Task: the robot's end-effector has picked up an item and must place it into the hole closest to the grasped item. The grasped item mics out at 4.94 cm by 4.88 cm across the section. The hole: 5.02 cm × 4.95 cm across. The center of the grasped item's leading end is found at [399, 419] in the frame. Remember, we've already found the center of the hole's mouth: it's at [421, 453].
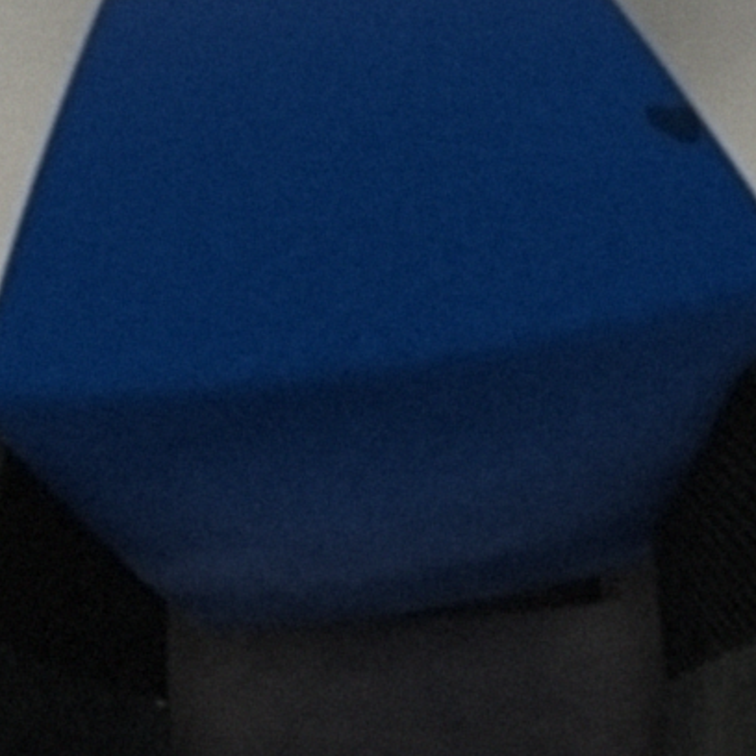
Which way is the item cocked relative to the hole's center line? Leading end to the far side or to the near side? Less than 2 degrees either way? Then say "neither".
Far side
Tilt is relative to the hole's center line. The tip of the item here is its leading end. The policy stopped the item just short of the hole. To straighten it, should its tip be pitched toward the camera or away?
Its tip should be pitched toward the camera.
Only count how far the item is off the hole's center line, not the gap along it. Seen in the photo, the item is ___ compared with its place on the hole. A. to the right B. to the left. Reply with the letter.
B
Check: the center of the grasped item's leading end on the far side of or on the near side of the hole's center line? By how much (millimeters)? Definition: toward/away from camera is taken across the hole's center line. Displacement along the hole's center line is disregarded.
Near side, 5.1 mm
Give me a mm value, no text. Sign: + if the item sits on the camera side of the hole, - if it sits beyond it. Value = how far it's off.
5.1
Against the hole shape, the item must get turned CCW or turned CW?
CW
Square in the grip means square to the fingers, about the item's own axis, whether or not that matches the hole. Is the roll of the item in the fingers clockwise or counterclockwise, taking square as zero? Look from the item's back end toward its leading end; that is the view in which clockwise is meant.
Counterclockwise
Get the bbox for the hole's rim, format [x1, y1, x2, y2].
[222, 316, 624, 608]
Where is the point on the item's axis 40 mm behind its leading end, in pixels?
[363, 180]
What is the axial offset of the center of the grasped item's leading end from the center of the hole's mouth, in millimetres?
16.1 mm
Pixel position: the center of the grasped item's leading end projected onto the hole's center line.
[413, 385]
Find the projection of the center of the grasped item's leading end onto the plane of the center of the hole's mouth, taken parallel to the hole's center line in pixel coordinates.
[408, 485]
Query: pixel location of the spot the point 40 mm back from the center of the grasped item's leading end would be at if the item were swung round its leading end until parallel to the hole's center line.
[363, 147]
